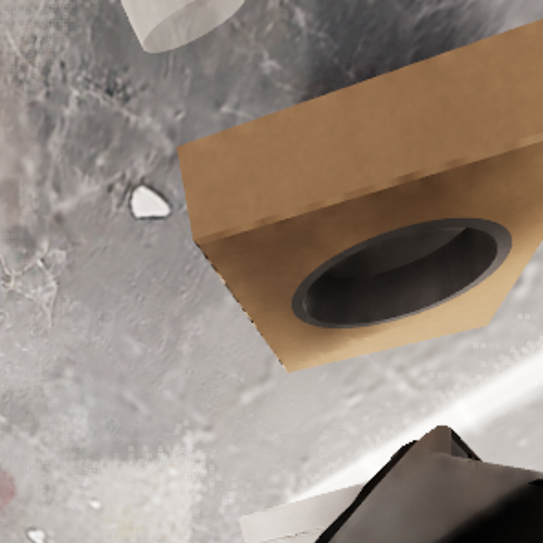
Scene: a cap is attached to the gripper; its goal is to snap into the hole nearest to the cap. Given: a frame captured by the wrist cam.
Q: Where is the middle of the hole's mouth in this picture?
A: (396, 284)

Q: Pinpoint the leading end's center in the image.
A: (331, 493)

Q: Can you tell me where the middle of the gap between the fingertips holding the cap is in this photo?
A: (365, 540)

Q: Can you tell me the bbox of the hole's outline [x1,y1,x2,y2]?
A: [303, 227, 497, 324]

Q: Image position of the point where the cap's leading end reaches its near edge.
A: (318, 494)

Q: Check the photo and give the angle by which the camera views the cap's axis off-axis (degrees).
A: 89°

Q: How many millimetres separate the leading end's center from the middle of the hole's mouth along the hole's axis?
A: 34.9 mm

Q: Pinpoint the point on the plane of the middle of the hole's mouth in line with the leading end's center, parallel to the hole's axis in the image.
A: (292, 285)

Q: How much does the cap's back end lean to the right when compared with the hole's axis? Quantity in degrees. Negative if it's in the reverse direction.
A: 5

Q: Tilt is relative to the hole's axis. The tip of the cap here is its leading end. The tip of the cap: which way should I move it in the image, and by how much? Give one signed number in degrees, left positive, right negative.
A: -5°

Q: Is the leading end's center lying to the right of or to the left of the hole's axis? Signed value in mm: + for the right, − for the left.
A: -17.1

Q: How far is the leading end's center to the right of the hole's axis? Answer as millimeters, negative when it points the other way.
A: -17.1

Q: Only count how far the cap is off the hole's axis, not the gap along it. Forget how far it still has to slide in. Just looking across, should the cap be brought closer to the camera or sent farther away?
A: farther away

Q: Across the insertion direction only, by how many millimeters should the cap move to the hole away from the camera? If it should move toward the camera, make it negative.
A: +10.8 mm
